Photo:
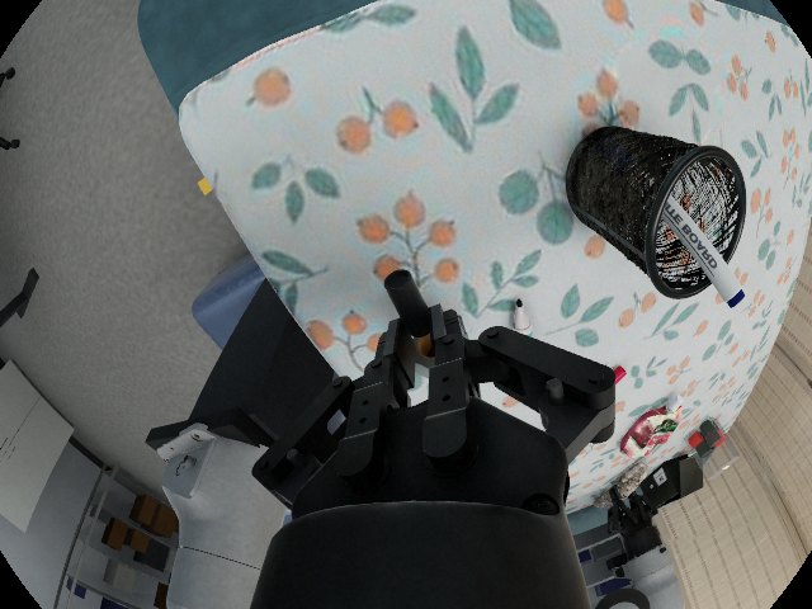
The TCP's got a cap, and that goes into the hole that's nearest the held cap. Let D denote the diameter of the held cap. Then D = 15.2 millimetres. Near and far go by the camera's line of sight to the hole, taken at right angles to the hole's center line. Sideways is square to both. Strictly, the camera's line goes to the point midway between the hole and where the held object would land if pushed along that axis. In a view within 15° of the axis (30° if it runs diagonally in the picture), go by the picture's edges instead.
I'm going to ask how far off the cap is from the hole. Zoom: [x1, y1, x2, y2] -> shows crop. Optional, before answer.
[340, 240, 480, 380]
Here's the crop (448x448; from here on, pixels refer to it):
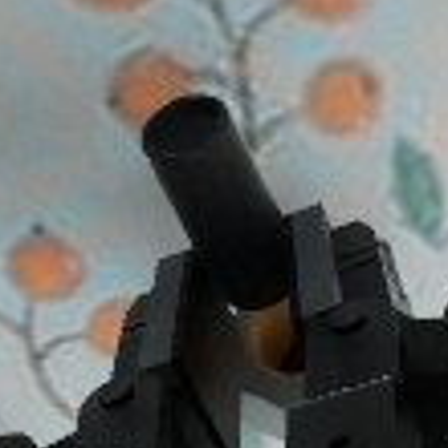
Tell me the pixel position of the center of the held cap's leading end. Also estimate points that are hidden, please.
(260, 274)
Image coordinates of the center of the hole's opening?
(294, 333)
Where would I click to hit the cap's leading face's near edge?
(277, 305)
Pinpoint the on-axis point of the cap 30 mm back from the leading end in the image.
(200, 158)
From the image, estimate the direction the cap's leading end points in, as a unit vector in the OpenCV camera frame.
[0.33, 0.63, 0.70]
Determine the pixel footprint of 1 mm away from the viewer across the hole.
4.9
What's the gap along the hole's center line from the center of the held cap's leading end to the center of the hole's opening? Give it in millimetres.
21.2 mm
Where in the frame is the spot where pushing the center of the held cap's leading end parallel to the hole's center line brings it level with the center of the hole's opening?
(286, 320)
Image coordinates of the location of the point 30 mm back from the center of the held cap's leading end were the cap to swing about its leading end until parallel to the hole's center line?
(212, 191)
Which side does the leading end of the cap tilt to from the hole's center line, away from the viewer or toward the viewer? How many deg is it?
toward, 13.0°
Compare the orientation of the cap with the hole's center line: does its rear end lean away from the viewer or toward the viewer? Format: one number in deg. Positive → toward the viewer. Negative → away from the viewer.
-13.0
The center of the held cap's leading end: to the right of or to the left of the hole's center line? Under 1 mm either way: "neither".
neither
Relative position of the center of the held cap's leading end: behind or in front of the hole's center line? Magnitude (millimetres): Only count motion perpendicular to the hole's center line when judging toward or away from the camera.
behind, 3.2 mm
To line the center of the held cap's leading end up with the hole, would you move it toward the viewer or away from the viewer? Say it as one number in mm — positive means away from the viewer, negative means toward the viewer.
-3.2
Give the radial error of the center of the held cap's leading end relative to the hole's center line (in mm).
3.2 mm
